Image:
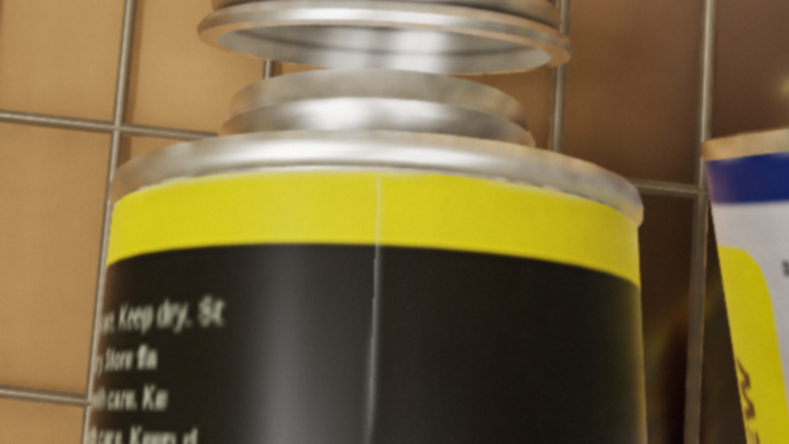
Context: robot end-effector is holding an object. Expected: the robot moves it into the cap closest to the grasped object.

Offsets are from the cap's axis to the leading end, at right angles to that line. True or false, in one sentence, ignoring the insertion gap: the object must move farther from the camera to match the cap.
False, it must not move farther from the camera.
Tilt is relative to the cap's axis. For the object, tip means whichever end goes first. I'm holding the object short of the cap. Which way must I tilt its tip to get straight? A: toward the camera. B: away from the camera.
A
